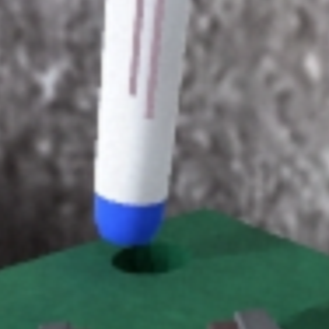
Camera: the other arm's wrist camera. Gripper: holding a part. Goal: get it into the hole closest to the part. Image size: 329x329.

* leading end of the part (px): [126, 245]
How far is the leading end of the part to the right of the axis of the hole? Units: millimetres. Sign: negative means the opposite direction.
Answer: -4.0
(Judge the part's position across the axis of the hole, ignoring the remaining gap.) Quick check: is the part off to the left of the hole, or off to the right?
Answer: It's off to the left.
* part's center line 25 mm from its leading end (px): [141, 79]
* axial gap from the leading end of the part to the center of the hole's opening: 2.9 mm
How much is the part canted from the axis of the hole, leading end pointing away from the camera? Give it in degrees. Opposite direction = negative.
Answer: +1.3
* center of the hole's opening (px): [151, 258]
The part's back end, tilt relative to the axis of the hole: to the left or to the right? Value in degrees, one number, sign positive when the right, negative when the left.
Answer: +9.8
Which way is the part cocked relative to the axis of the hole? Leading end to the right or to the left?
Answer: left
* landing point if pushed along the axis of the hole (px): [127, 262]
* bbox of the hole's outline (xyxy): [110, 242, 193, 274]
